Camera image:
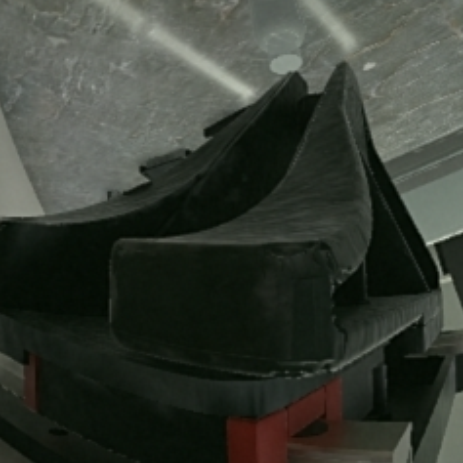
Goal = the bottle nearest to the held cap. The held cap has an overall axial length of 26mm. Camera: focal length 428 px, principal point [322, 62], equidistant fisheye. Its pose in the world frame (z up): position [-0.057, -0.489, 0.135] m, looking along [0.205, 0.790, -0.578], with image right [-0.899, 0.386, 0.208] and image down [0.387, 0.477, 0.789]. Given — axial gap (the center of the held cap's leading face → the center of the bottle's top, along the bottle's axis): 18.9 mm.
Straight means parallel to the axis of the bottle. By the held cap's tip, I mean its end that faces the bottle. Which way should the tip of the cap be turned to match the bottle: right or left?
Left
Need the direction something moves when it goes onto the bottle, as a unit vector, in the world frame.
[0.00, 0.00, -1.00]
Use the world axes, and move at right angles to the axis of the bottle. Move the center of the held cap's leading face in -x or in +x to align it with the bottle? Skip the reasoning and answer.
+x
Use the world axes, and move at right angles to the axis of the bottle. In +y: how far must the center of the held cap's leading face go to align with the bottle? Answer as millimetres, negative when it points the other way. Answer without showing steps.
-1.7
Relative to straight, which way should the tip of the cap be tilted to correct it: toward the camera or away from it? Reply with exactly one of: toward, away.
away
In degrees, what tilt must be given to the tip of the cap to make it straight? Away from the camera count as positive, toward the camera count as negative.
+7°
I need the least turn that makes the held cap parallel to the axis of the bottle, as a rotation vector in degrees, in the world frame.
[4, -12, 0]
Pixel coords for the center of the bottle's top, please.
[286, 64]
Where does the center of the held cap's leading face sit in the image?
[320, 101]
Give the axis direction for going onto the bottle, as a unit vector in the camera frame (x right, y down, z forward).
[-0.21, -0.79, 0.58]
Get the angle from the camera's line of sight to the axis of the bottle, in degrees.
54°
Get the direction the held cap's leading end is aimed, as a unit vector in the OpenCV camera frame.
[-0.05, -0.88, 0.47]
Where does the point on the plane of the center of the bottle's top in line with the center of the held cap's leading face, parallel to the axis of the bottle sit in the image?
[309, 57]
